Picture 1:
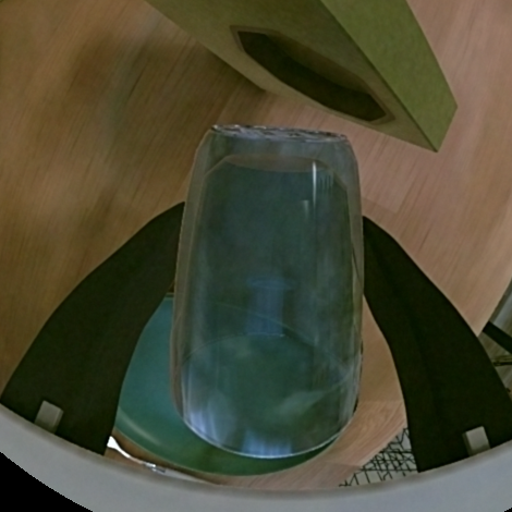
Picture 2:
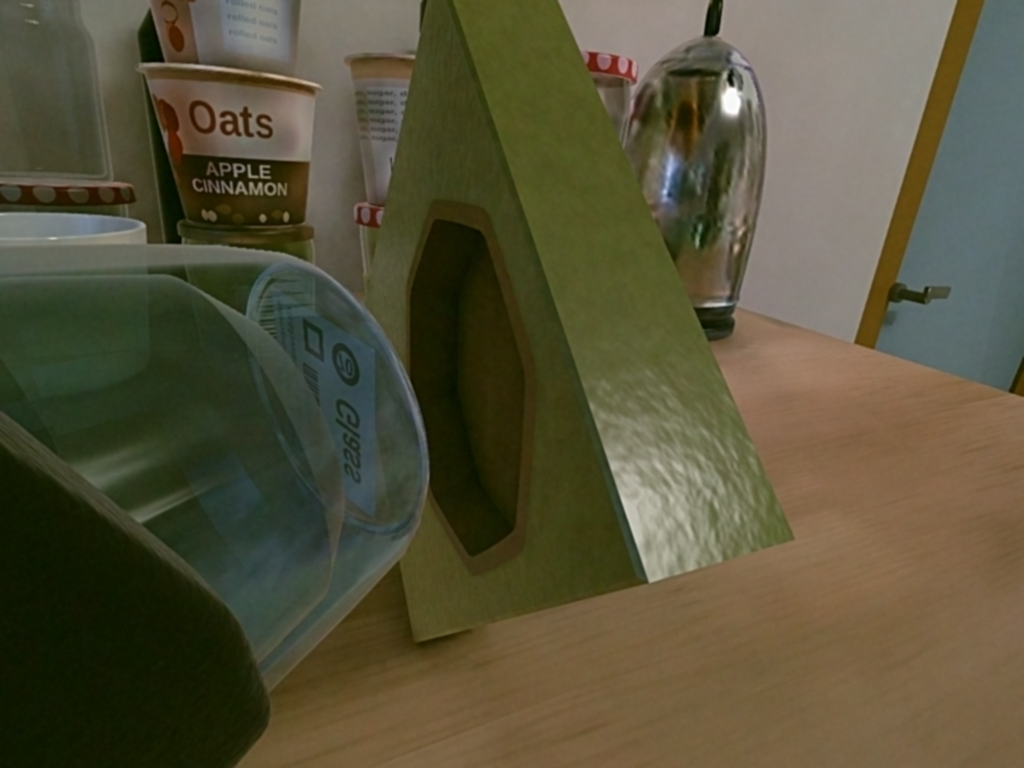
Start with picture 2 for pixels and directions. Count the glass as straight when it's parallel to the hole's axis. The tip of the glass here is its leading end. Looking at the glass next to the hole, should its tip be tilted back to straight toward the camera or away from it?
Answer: Its tip should be tilted back toward the camera.
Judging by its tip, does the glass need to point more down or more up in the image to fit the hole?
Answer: down
